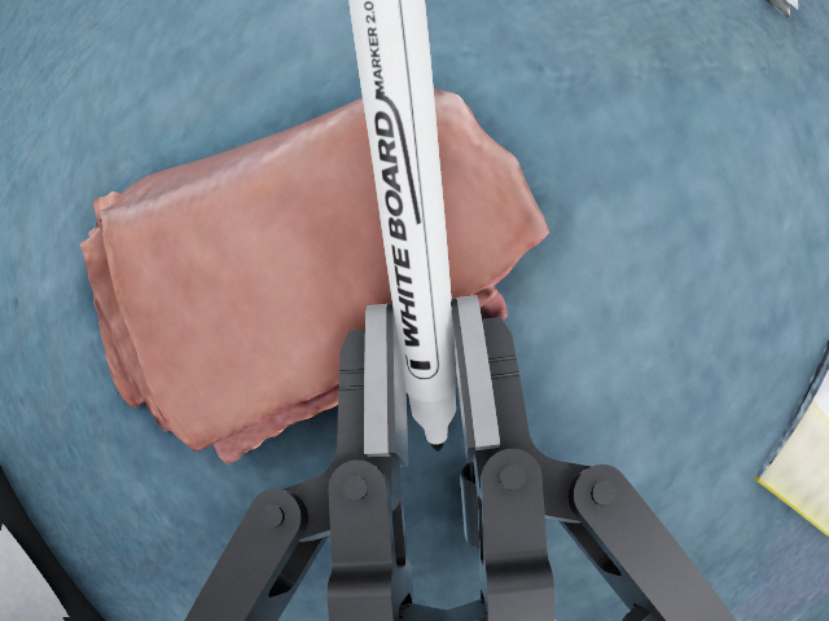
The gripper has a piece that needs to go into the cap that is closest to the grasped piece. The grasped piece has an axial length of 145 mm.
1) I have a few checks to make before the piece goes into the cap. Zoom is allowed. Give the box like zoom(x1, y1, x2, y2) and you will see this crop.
zoom(340, 360, 520, 540)
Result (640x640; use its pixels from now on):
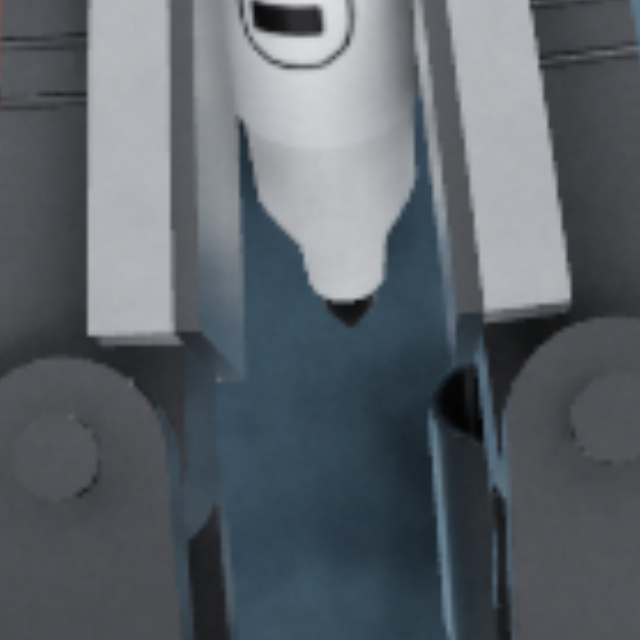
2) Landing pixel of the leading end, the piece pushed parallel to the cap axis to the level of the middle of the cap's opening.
[364, 429]
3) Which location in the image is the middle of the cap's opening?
[507, 396]
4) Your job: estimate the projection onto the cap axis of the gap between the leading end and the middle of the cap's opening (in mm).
12 mm
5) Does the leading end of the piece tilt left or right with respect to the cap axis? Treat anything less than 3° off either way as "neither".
neither
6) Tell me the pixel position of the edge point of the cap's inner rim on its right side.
[577, 388]
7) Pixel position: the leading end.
[351, 320]
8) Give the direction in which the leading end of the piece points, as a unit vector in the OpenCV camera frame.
[0.11, 0.88, 0.46]
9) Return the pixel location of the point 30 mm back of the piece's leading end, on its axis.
[322, 51]
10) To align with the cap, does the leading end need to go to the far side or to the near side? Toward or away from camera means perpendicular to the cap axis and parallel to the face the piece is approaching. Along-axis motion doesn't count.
Far side
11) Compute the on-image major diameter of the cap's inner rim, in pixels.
139 px
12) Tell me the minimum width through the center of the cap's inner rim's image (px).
80 px
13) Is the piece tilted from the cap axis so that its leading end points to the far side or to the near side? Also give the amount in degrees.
Far side, 14.4°
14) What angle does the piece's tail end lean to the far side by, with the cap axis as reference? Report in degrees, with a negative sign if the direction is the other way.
-14.4
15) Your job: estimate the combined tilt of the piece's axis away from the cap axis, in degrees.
14.5°
